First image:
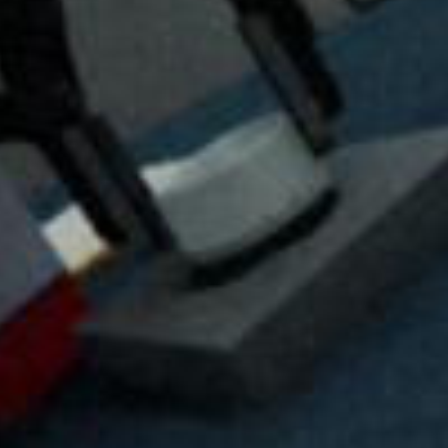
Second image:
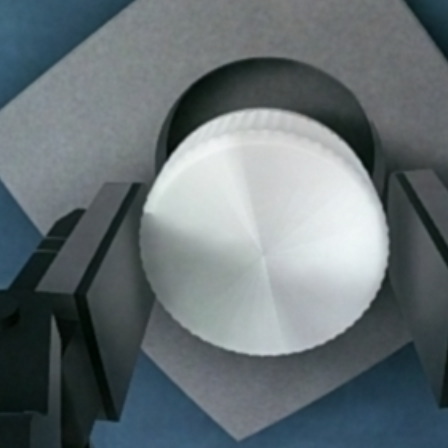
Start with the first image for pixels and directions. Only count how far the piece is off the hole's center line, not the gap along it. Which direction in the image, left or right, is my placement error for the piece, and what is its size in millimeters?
Right, 2.0 mm
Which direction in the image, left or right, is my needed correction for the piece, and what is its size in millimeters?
Left, 2.0 mm
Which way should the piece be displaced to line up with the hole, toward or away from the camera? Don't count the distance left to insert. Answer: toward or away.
toward
